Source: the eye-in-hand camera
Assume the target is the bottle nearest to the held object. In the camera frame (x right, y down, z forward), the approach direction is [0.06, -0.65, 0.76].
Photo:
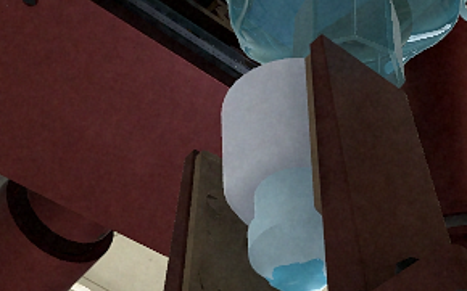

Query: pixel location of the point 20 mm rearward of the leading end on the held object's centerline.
[301, 184]
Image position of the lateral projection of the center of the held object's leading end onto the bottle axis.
[348, 115]
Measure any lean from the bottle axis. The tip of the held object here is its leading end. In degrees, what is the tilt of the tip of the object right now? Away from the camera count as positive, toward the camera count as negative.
+2°
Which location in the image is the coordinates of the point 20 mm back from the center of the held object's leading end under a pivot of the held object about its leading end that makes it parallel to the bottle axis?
[289, 186]
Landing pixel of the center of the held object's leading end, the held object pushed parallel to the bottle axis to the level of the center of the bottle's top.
[295, 74]
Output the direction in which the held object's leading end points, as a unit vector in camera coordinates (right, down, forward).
[-0.07, -0.63, 0.78]
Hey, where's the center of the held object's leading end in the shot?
[293, 112]
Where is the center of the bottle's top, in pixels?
[348, 77]
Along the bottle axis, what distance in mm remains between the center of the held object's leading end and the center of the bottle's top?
12 mm
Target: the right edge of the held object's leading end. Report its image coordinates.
[365, 107]
